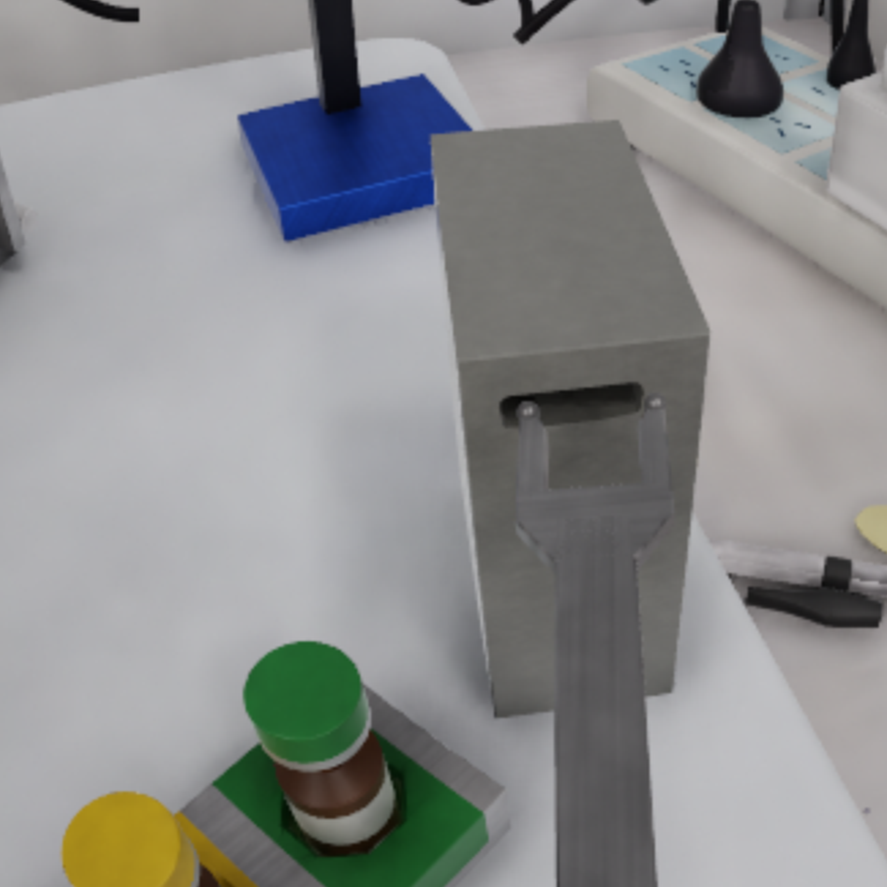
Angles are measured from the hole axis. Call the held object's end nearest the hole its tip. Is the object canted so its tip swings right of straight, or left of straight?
Right

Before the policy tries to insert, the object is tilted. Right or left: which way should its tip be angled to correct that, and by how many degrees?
Left, 9.2 degrees

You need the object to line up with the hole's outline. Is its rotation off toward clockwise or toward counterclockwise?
It's off toward counterclockwise.

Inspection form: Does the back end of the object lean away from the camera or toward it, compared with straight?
The back end leans 1.6° toward the camera.

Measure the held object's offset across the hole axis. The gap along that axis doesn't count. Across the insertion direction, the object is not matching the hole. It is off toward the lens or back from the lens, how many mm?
Toward the lens, 10 mm.

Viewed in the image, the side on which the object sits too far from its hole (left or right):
Right

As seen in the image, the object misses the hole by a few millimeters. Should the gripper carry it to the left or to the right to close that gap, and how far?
To the left, 2 mm
